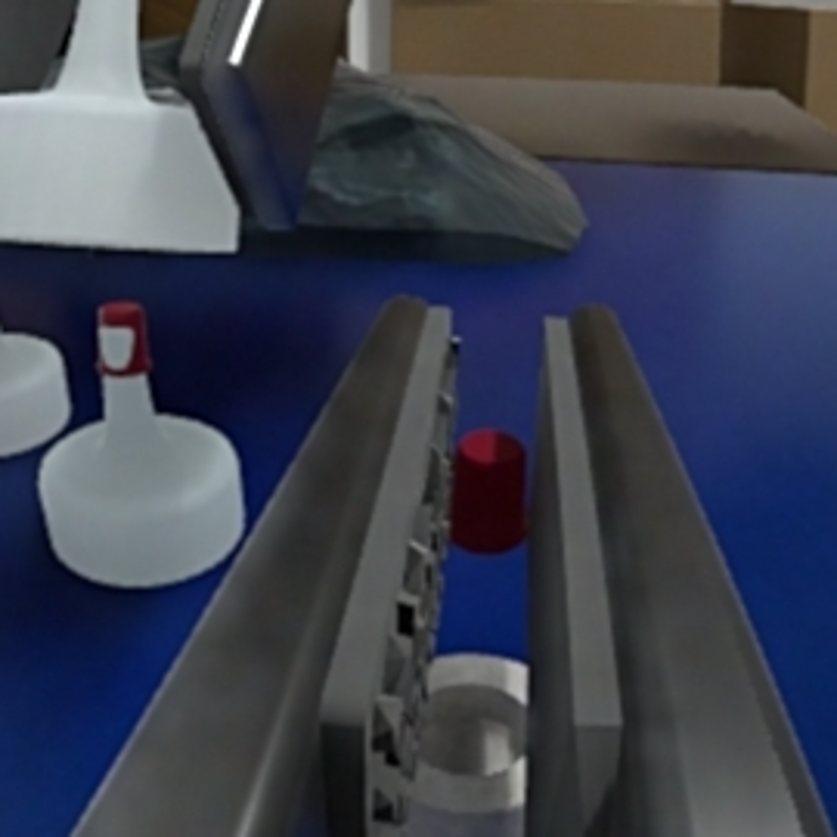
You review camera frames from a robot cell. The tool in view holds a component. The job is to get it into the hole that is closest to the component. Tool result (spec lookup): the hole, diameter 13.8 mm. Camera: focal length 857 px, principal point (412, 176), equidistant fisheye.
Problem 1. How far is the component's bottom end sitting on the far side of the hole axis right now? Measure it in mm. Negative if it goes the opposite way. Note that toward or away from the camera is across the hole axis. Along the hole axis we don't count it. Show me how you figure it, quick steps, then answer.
Leading end at (485, 530), hole at (469, 727)
Gap along the axis ≈ 22.8 mm
Pushed straight in, it lands at (476, 686)
Its miss has a component of 41.1 px farther from the camera
Scale that way ≈ 6.4 px/mm
Offset = 41.1 / 6.4 = 6.4 mm
=> 6.4
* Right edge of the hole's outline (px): (535, 729)
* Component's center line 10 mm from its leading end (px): (491, 446)
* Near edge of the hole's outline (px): (466, 776)
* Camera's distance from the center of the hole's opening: 9.7 cm
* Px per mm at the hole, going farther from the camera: 6.7
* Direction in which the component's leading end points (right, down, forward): [-0.02, 0.97, 0.24]
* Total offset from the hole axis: 6.4 mm
